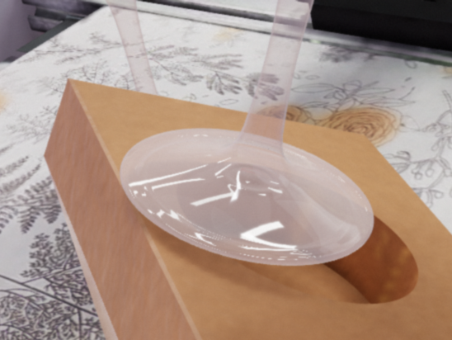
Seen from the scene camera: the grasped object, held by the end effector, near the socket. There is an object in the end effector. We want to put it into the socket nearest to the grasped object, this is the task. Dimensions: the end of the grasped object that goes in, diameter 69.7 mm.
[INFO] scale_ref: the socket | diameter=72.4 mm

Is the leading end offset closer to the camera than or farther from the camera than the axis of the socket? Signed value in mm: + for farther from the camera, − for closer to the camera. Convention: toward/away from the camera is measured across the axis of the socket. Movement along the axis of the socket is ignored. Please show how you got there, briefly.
Leading end at [246, 195], socket at [298, 227]
Gap along the axis ≈ 8.0 mm
Pushed straight in, it lands at [236, 220]
Its miss has a component of 17.1 px closer to the camera
Scale that way ≈ 1.51 px/mm
Offset = 17.1 / 1.51 = 11.3 mm
So: -11.3
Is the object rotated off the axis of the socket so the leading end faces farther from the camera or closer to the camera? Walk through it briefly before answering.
Leading end at [246, 195]
50 mm back along its center line: [290, 23]
If it were straight, that would be at [314, 27]
The difference has a component of 4.0 px closer to the camera
At about 1.07 px/mm, that's 4.0 / 1.07 = 3.7 mm
Its back end leans asin(3.7 / 50) = 4° that way, so its leading end points farther from the camera
So: farther
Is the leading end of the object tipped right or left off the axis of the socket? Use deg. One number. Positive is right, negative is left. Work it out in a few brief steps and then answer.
Leading end at [246, 195]
50 mm back along its center line: [290, 23]
If it were straight, that would be at [314, 27]
The difference has a component of 23.2 px left
At about 3.98 px/mm, that's 23.2 / 3.98 = 5.8 mm
Its back end leans asin(5.8 / 50) = 7° that way, so its leading end points right
So: 7
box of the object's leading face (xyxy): [120, 134, 372, 267]
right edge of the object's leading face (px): [371, 232]
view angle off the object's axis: 62°
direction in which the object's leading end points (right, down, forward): [-0.21, 0.86, 0.47]
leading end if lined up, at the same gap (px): [309, 203]
